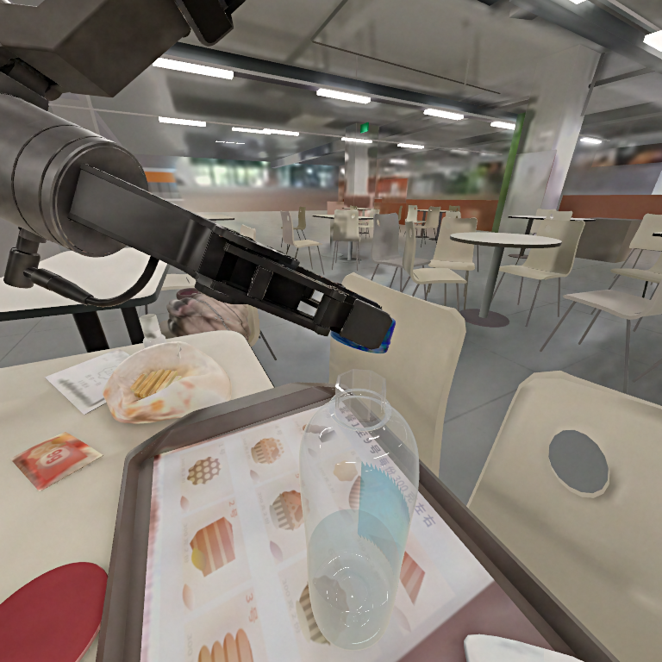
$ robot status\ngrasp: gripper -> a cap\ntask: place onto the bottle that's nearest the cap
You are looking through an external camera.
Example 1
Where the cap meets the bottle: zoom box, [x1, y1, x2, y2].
[290, 270, 430, 410]
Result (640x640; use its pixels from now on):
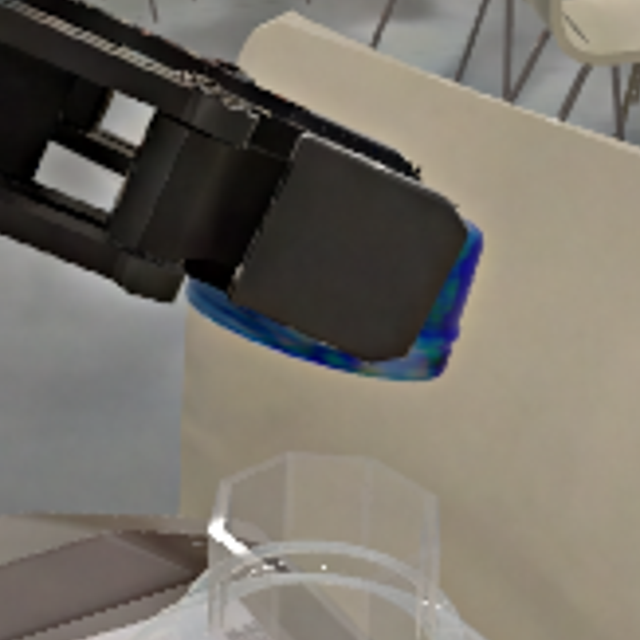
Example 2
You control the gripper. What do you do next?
Tilt the cap's top 14 deg to the left and 14 deg toward the viewer, pivoting on its bottom. Move the cap 2 mm to the right and 17 mm toward the viewer. Then push it straight on.
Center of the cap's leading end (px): (313, 331)
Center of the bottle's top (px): (326, 514)
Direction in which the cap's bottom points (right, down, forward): [-0.27, 0.94, 0.20]
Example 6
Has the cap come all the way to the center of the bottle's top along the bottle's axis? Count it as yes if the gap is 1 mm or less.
No
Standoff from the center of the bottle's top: 14 mm
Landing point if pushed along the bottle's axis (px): (309, 433)
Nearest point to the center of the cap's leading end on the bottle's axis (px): (331, 404)
